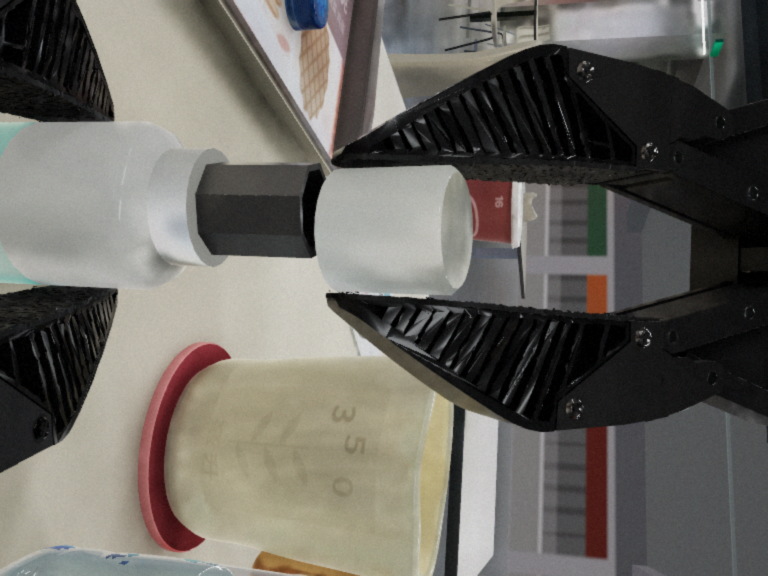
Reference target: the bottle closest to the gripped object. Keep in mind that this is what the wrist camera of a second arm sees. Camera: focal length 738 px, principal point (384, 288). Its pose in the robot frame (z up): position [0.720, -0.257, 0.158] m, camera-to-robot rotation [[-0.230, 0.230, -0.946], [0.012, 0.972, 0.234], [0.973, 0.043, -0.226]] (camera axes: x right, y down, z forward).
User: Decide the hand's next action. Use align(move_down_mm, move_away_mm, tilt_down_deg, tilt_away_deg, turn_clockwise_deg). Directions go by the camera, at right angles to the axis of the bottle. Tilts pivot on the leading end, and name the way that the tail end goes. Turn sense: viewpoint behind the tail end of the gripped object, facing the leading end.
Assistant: align(-4.4, 0.2, 1, 8, 0)
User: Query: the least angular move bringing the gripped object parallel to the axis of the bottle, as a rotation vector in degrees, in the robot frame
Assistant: [-3, -8, 0]
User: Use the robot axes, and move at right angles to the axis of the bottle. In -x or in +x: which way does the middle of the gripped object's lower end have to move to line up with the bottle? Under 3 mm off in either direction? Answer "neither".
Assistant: neither
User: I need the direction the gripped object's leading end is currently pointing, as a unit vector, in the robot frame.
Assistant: [-0.14, 0.05, -0.99]
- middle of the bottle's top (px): (315, 210)
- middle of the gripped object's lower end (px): (342, 230)
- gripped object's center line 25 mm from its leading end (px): (451, 230)
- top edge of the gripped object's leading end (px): (341, 168)
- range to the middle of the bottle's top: 16.6 cm
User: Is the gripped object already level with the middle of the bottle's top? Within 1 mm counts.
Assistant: no
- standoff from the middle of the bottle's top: 6 mm
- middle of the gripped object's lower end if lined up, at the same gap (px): (342, 210)
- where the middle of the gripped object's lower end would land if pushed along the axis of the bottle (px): (315, 230)
